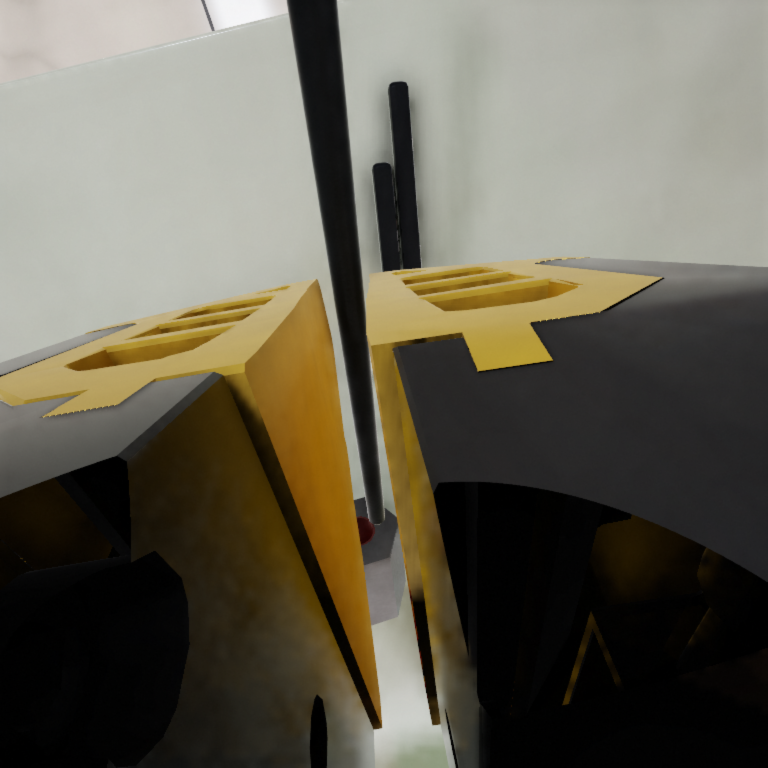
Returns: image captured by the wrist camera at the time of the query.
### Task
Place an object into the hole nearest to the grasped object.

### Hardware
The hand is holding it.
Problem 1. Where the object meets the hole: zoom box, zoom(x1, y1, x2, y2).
zoom(300, 400, 510, 610)
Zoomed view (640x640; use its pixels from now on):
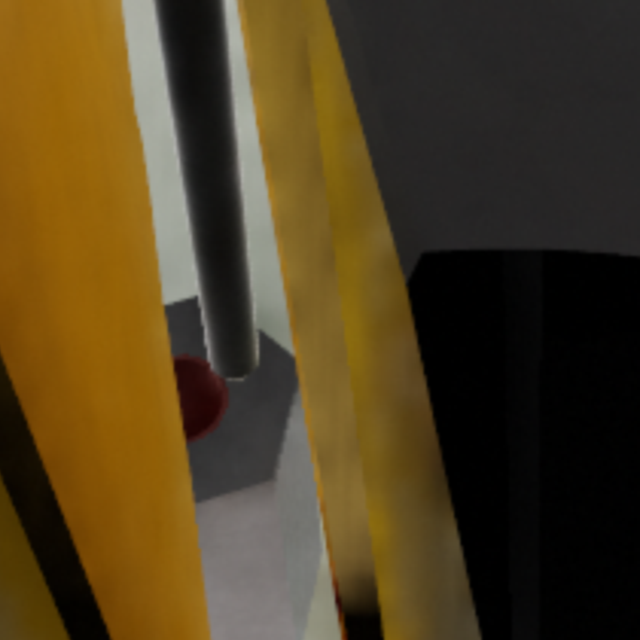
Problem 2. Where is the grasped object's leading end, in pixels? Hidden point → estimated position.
(235, 366)
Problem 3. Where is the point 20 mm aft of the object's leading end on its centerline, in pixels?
(216, 214)
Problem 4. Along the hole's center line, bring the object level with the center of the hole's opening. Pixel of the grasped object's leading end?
(249, 459)
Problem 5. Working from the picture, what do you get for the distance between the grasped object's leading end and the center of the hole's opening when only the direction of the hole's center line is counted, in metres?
0.0165 m
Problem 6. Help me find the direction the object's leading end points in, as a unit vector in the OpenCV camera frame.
[0.07, 0.79, 0.61]
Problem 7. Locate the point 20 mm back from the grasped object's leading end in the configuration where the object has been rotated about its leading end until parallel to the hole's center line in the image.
(213, 230)
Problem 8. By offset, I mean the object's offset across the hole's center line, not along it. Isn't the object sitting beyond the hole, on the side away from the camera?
No
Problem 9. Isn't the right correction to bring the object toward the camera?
No
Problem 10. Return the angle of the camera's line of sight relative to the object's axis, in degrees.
36°
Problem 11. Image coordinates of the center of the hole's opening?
(178, 399)
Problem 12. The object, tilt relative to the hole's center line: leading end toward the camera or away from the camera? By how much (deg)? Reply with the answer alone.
toward, 5°
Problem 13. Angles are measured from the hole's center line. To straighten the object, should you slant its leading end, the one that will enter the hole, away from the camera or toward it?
away
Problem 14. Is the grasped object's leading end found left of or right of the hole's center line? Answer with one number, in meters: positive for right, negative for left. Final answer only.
+0.0057
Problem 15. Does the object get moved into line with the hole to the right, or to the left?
left
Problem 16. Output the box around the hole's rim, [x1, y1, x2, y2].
[134, 359, 222, 440]
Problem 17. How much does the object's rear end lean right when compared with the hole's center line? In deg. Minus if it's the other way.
+1
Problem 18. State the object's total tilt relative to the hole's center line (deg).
5°
